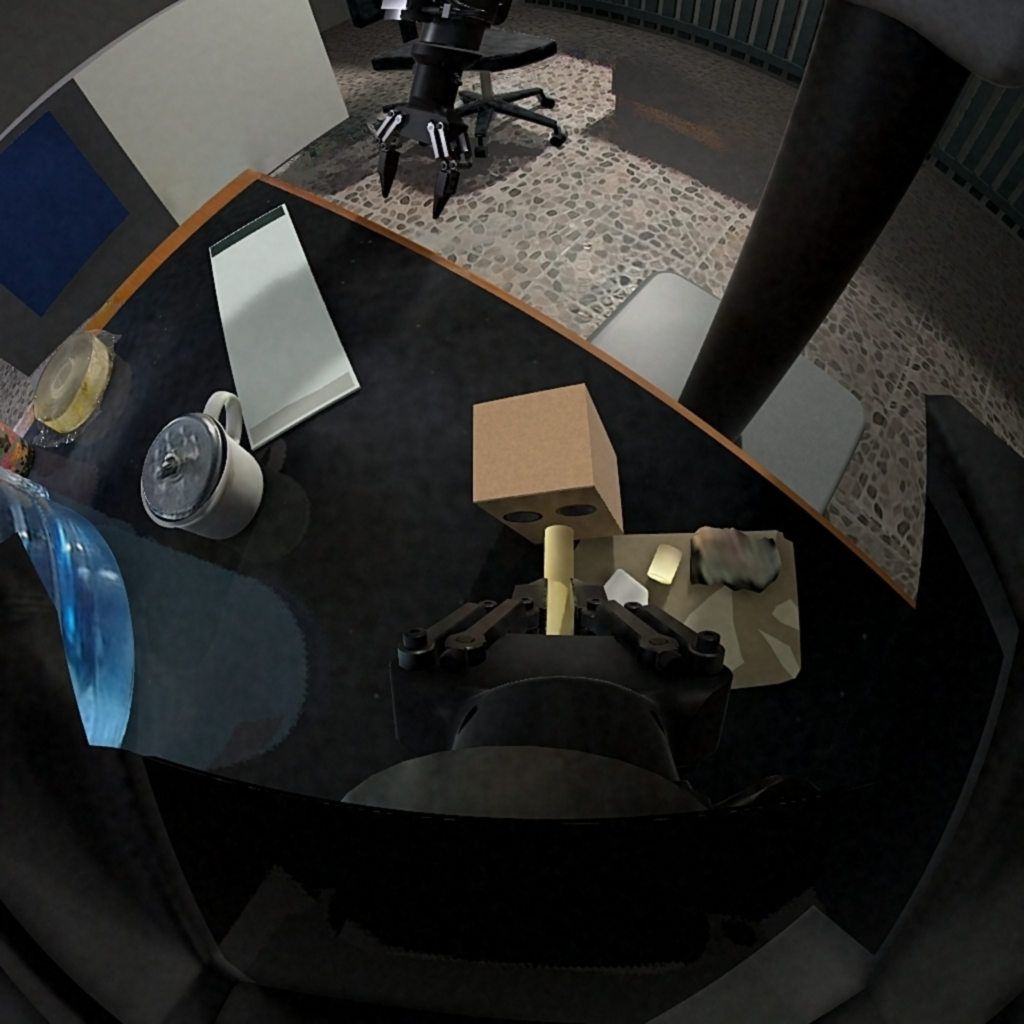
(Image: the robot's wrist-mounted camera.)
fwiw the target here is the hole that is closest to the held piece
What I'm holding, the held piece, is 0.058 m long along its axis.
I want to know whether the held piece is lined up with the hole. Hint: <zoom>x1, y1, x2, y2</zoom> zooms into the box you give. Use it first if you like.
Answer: <zoom>460, 470, 640, 650</zoom>
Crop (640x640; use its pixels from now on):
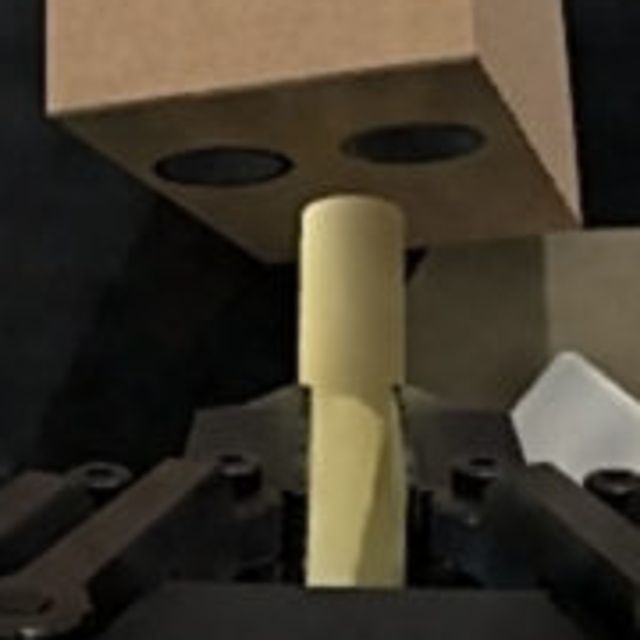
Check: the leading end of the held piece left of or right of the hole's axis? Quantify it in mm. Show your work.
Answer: Leading end at (352, 214), hole at (413, 144)
Gap along the axis ≈ 9.6 mm
Pushed straight in, it lands at (349, 148)
Its miss has a component of 63.8 px left
Scale that way ≈ 7.14 px/mm
Offset = 63.8 / 7.14 = 8.9 mm
Final answer: 8.9 mm left
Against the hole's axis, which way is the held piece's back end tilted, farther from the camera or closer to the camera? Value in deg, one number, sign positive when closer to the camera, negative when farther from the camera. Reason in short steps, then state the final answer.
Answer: If it were straight, the held piece would be seen about 76° from end-on
It's seen about 68° from end-on
Its back end leans 76 - 68 = 8° closer to the camera, so its leading end points farther from the camera
Final answer: 8
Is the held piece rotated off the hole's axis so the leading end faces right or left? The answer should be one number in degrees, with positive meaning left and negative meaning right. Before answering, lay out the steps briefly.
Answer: Leading end at (352, 214)
50 mm back along its center line: (348, 572)
If it were straight, that would be at (368, 577)
The difference has a component of 18.0 px left
At about 7.61 px/mm, that's 18.0 / 7.61 = 2.4 mm
Its back end leans asin(2.4 / 50) = 3° that way, so its leading end points right
Final answer: -3
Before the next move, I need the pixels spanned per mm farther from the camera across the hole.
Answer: 2.0
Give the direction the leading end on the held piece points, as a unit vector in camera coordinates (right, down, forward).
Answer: [0.04, -0.91, 0.40]
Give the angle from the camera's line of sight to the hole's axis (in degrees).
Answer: 73
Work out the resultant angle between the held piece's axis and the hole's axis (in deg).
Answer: 8
